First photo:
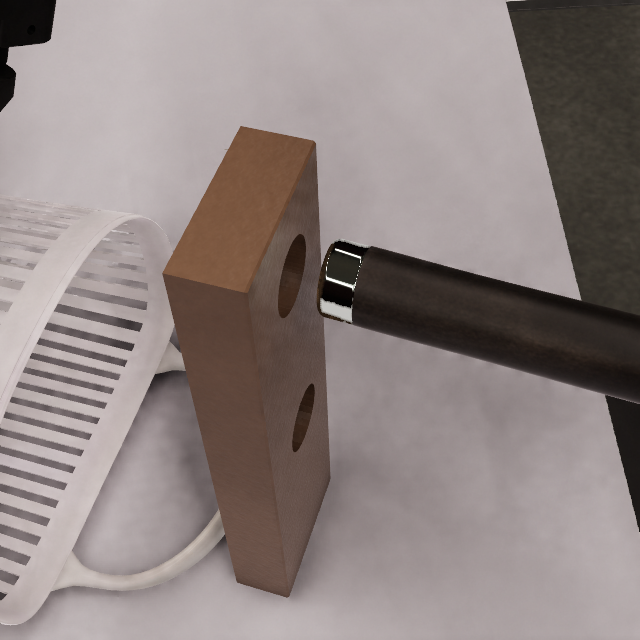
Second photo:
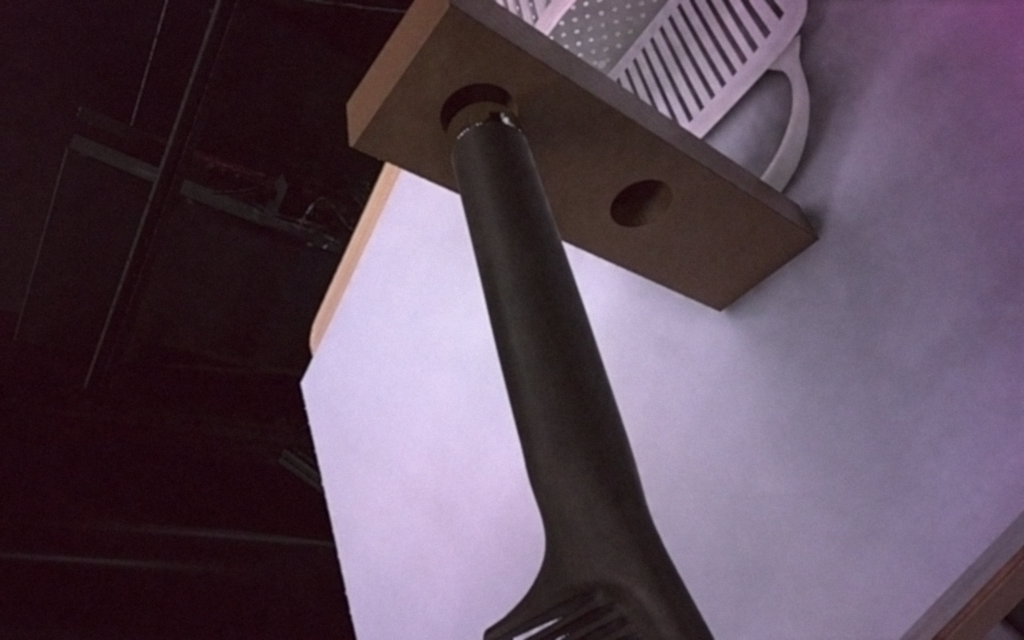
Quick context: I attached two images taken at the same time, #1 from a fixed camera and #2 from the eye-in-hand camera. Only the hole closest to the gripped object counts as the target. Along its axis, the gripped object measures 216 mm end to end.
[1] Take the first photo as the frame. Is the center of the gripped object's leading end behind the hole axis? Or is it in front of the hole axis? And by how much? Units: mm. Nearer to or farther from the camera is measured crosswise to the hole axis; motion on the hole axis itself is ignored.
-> 0 mm
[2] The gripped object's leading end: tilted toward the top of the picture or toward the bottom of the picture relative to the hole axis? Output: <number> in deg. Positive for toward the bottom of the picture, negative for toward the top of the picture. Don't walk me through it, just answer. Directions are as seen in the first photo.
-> -1
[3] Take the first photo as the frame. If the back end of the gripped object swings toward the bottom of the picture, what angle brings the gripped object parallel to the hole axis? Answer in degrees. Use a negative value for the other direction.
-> -1
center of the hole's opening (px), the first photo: (292, 276)
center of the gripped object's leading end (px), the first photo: (326, 276)
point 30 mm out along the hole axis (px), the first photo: (416, 304)
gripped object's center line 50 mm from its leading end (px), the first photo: (539, 327)
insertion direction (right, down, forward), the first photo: [-0.95, -0.23, 0.21]
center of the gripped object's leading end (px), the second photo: (483, 130)
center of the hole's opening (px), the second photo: (479, 116)
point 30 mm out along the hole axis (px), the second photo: (498, 194)
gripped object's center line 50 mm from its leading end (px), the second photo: (522, 280)
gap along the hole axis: 8 mm
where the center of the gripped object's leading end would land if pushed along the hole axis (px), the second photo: (478, 111)
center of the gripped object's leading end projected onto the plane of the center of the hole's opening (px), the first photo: (293, 268)
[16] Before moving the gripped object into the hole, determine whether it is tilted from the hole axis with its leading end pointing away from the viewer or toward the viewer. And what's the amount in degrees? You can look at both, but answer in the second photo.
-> toward, 1°
